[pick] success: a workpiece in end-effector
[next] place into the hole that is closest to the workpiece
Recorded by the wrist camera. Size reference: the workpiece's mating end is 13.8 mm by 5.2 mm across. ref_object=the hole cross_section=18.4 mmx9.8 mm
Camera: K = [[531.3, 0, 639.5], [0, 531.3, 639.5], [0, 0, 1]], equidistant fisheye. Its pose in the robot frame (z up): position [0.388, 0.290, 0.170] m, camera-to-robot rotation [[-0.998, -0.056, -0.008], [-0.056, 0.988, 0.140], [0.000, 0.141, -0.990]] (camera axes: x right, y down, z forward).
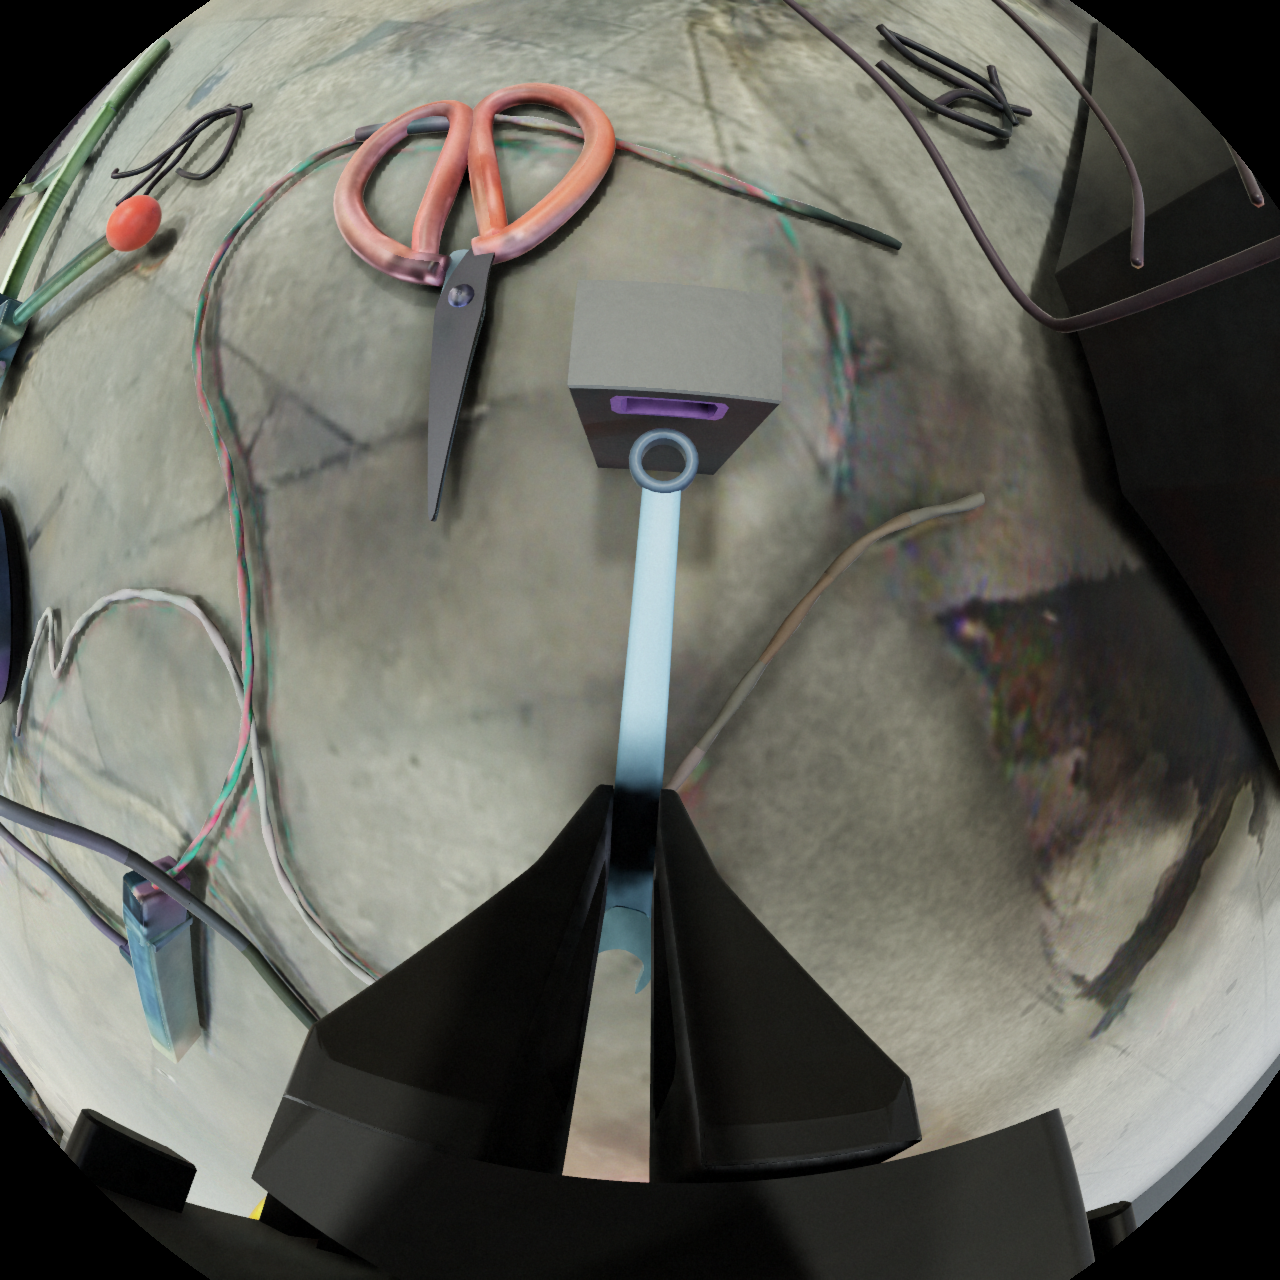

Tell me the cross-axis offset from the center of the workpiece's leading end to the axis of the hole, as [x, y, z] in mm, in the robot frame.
[-0.1, 0.0, 5.5]
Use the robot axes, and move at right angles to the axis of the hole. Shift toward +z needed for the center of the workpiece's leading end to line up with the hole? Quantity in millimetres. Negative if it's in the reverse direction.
5.5
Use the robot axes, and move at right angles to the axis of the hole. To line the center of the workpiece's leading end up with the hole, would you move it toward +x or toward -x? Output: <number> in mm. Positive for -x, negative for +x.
0.1
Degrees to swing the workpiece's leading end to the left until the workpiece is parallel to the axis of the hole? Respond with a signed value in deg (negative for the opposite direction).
1
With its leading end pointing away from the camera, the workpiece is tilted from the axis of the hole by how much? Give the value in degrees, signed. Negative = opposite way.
6
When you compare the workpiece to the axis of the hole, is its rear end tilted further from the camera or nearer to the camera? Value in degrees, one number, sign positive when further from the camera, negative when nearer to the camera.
-6
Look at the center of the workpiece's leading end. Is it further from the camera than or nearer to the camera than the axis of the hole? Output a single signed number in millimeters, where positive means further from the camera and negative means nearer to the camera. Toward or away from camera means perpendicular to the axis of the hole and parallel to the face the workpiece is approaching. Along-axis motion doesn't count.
5.5
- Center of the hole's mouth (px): [668, 408]
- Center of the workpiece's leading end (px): [666, 430]
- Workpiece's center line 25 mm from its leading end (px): [656, 550]
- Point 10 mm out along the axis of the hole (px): [665, 457]
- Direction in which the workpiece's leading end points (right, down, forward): [0.08, -1.00, -0.04]
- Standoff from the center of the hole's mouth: 3.2 mm
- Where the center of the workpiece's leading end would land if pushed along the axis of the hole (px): [666, 415]
